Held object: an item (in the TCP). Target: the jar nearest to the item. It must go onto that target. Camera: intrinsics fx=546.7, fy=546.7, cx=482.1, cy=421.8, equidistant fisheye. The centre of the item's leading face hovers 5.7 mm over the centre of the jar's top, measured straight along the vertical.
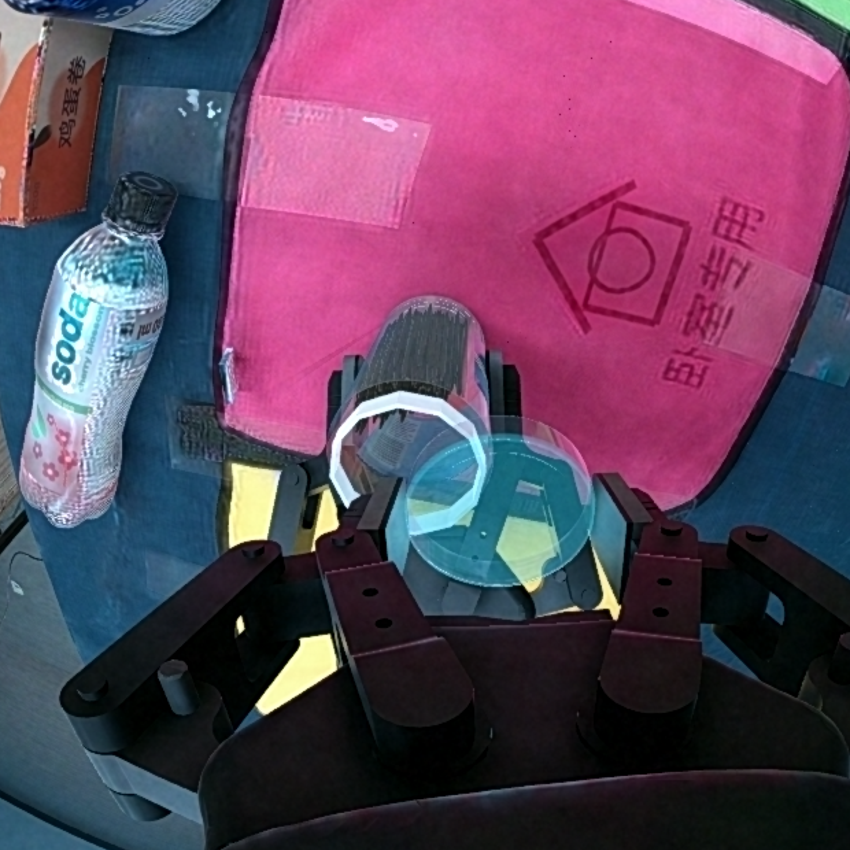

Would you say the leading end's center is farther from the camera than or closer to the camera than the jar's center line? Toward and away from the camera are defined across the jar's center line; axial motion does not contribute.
farther
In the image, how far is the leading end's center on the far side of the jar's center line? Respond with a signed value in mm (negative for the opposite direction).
1.4
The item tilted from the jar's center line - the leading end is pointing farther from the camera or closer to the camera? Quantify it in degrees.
closer, 0.3°
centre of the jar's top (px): x=406, y=474
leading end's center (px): x=498, y=495
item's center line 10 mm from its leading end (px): x=500, y=516
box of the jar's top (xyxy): [329, 404, 484, 535]
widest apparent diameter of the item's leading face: 183 px
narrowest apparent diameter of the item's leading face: 147 px
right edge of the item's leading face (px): x=587, y=499
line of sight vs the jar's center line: 34.6°
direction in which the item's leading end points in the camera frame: [-0.02, -0.48, 0.88]
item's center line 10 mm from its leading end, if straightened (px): x=500, y=516
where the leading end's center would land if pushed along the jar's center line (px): x=498, y=484
